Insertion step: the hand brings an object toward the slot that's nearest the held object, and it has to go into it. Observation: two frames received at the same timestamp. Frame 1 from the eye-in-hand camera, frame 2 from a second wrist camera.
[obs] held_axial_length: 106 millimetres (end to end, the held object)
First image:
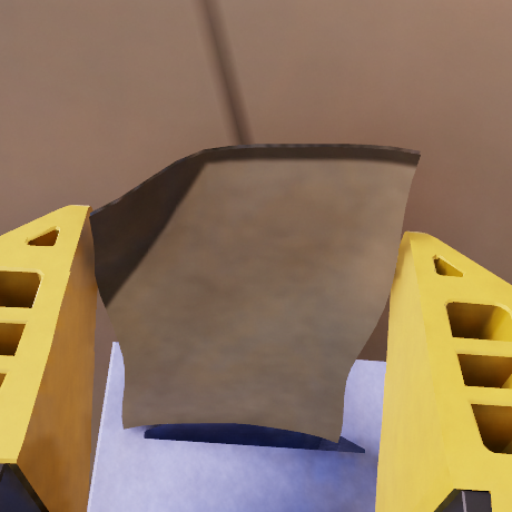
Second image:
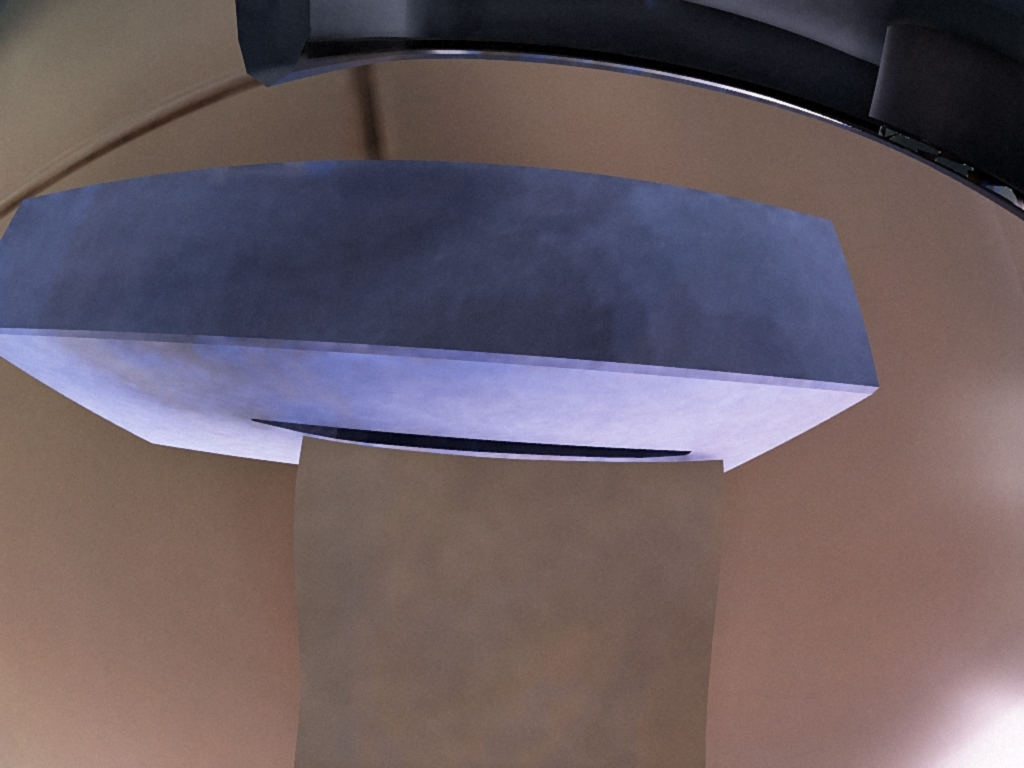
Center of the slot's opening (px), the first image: [255, 434]
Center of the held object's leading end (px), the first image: [231, 429]
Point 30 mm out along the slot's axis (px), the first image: [265, 378]
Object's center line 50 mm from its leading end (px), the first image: [245, 329]
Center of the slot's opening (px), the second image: [467, 445]
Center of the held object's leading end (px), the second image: [517, 452]
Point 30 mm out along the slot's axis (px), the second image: [451, 679]
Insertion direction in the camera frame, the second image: [0.05, -0.93, 0.37]
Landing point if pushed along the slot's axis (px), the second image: [517, 450]
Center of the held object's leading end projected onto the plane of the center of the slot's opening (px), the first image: [231, 429]
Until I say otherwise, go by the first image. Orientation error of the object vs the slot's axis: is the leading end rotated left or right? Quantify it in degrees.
Left, 1°
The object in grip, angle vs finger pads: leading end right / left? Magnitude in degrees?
Left, 2°
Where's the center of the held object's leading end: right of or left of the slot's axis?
Left
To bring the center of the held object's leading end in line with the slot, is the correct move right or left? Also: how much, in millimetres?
Right, 6.6 mm
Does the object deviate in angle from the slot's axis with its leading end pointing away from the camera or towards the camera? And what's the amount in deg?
Away, 1°
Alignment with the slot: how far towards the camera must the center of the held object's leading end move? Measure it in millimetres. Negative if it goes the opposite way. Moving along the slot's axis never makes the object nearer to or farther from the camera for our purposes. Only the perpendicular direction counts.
+0.4
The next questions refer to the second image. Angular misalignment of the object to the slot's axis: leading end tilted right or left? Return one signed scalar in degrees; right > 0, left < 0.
+1
